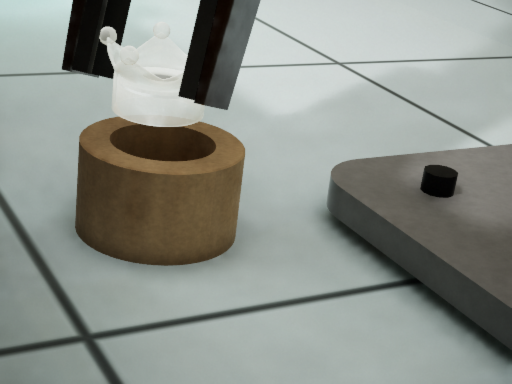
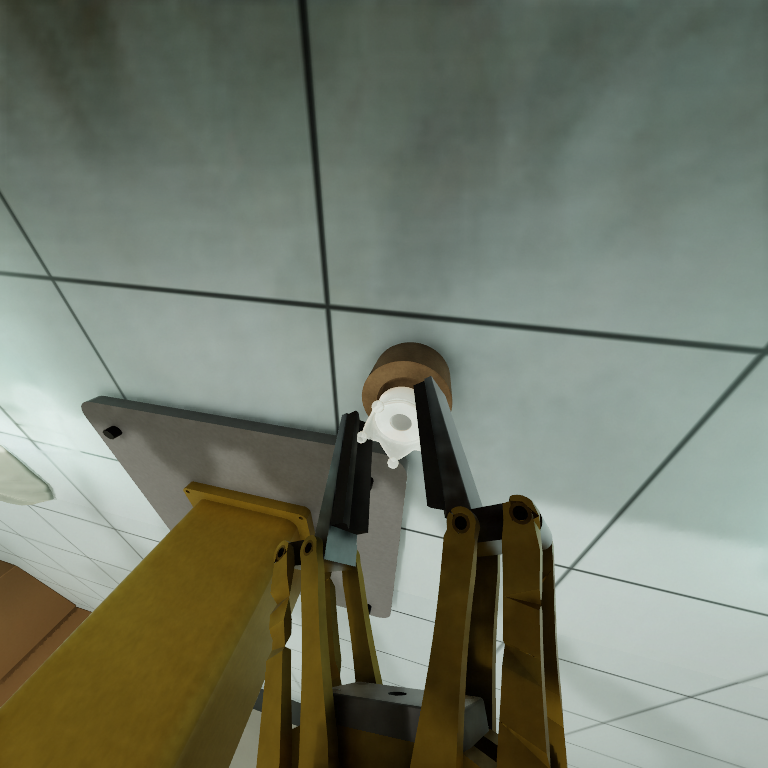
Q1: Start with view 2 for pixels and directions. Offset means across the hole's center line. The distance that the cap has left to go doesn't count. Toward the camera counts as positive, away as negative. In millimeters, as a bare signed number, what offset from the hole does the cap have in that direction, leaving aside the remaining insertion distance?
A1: 3
